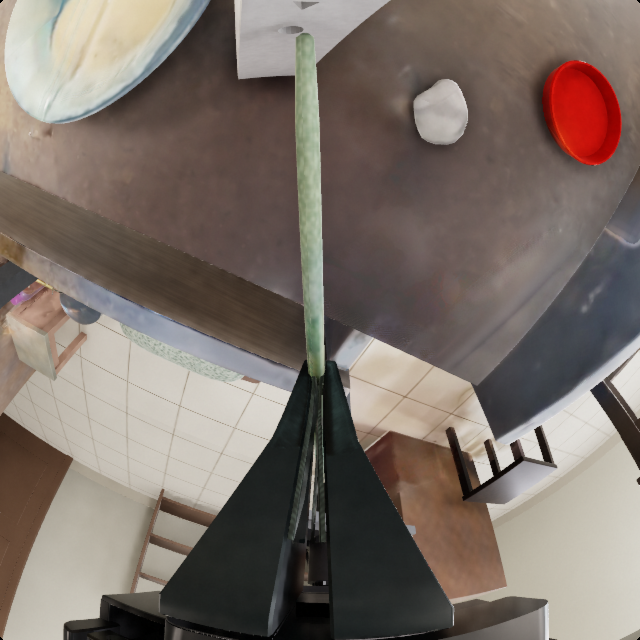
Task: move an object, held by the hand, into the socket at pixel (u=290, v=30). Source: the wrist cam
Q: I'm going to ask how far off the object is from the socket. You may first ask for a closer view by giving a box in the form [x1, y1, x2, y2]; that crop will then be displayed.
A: [230, 0, 400, 170]
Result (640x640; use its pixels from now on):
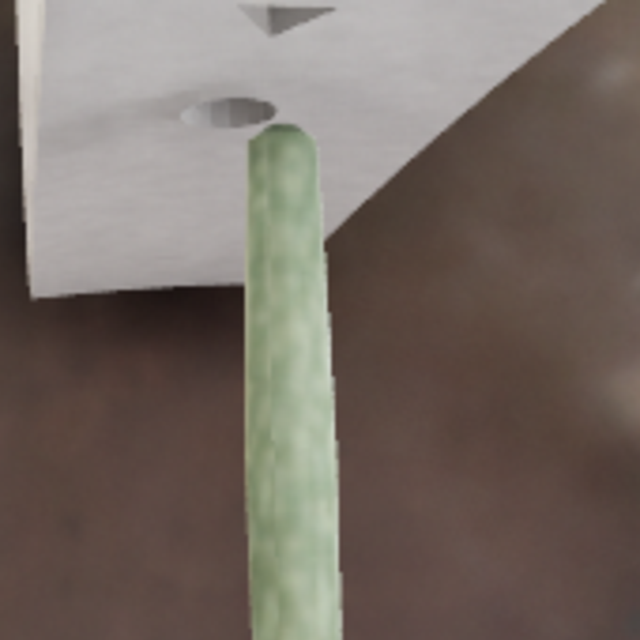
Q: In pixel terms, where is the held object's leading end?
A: [281, 128]
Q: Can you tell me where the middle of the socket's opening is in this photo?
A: [229, 113]
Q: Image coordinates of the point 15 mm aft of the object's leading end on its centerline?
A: [287, 357]
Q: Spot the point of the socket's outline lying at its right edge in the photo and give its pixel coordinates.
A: [278, 111]
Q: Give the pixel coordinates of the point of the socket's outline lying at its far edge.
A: [231, 128]
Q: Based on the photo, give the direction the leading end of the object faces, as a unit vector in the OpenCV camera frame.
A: [-0.02, -0.84, -0.53]
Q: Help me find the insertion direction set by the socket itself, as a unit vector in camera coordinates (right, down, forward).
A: [-0.04, -0.84, -0.54]
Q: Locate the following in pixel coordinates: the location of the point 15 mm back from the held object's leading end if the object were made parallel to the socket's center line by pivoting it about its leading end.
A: [293, 357]
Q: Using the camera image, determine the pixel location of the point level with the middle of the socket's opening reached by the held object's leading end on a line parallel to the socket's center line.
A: [278, 81]
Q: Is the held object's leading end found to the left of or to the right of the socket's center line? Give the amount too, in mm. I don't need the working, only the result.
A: 3.0 mm right
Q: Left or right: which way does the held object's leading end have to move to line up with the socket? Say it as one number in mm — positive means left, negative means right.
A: 3.0
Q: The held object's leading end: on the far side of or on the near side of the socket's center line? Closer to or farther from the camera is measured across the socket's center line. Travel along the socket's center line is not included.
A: Near side
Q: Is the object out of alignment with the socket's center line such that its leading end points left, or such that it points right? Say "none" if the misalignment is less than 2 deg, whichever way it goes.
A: none
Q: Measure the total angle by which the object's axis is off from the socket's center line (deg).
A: 1.3
